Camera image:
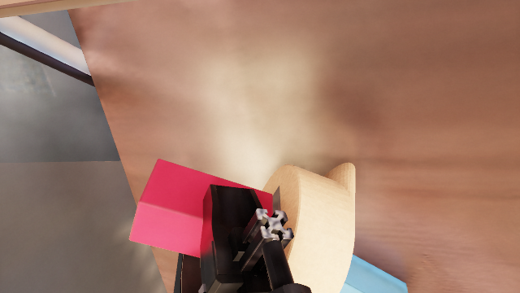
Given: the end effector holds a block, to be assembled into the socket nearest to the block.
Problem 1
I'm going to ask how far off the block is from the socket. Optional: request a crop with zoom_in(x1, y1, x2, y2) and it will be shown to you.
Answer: zoom_in(70, 23, 340, 293)
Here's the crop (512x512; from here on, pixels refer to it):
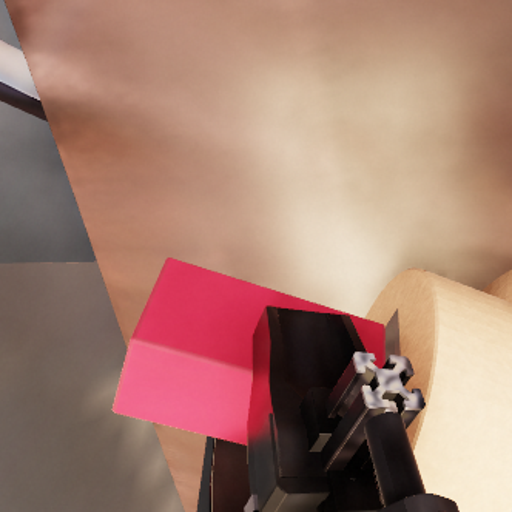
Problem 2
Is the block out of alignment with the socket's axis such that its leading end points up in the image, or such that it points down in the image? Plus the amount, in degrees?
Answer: up, 1°
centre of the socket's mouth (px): (371, 392)
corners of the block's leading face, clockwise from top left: (386, 324), (388, 410), (342, 470), (346, 384)
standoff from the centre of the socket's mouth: 4 mm
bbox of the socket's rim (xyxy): [348, 321, 397, 467]
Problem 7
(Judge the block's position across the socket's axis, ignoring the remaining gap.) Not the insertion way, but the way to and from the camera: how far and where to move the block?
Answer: 8 mm farther from the camera
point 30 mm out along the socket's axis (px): (271, 361)
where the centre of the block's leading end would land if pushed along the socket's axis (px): (379, 400)
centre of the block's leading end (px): (364, 396)
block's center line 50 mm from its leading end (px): (180, 344)
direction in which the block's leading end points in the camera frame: [0.92, 0.32, 0.23]
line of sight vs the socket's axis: 71°
